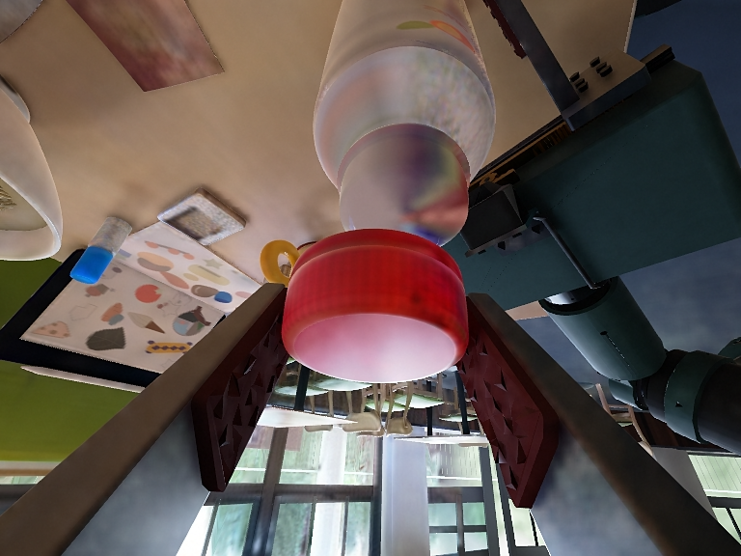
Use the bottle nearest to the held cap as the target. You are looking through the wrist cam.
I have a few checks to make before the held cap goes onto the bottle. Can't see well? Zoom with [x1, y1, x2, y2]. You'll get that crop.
[200, 120, 550, 470]
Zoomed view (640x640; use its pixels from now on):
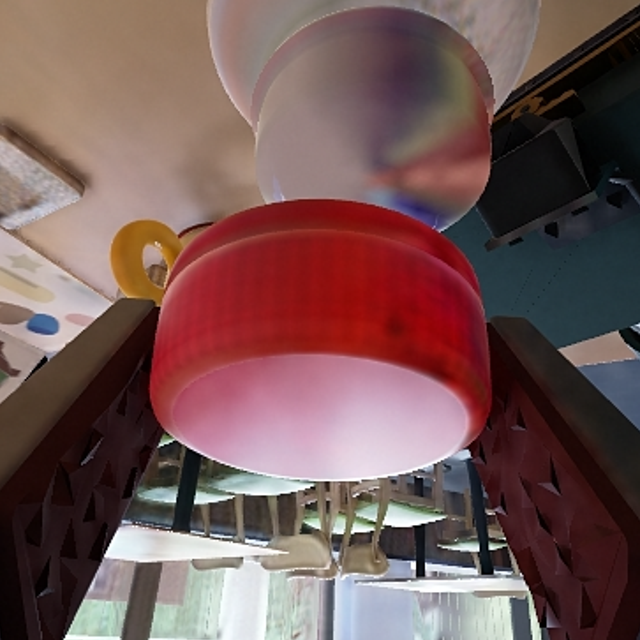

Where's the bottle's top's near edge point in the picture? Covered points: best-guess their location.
x=377, y=79

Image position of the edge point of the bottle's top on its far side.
x=366, y=250

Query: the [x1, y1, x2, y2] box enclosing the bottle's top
[254, 80, 490, 250]

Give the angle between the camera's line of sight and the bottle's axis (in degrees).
46°

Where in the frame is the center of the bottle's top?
x=370, y=180

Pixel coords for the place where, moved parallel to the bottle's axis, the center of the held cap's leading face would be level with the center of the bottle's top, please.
x=327, y=187

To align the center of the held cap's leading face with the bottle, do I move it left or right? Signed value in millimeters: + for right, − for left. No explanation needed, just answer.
6.7

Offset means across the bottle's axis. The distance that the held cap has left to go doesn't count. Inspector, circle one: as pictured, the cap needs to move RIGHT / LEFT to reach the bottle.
Right

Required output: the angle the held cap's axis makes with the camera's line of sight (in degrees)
54°

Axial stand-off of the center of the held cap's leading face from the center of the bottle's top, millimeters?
22.2 mm

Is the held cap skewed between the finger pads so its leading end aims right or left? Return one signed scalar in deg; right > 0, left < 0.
0

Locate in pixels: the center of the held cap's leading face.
x=322, y=309

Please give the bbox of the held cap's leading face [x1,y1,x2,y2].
[168, 196, 478, 382]

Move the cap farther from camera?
No

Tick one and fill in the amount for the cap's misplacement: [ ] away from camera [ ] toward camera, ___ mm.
Away from camera, 1.6 mm

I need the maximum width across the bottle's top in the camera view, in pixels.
237 px

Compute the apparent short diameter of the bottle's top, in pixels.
168 px

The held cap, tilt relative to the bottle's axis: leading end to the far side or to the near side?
Far side

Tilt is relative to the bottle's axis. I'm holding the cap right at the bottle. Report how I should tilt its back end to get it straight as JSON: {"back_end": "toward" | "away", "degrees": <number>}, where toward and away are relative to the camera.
{"back_end": "away", "degrees": 6}

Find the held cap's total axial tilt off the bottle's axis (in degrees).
6°
